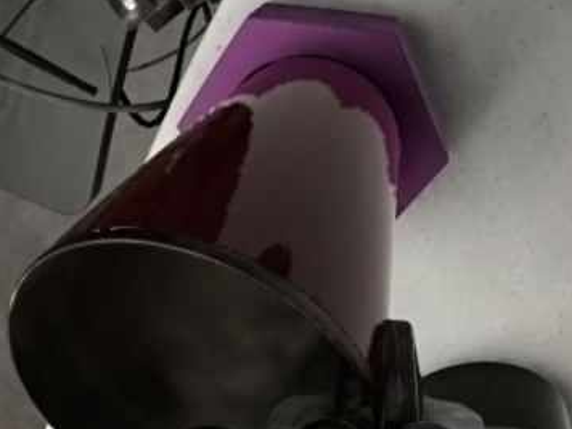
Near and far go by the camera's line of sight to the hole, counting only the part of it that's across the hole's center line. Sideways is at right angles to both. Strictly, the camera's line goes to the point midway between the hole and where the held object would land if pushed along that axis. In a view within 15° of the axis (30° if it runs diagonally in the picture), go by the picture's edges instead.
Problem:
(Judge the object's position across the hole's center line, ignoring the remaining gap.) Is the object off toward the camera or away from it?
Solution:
toward
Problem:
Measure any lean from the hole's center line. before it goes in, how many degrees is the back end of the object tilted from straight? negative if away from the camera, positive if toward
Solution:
-3°
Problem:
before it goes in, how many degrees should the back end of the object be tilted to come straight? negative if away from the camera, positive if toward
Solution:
+3°
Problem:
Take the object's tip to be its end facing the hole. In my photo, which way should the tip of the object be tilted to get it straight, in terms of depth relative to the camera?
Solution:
Away from the camera
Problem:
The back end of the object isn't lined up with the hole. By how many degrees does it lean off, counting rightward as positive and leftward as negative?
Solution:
-3°
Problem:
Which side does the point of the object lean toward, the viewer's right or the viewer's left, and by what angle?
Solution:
The viewer's right, 3°
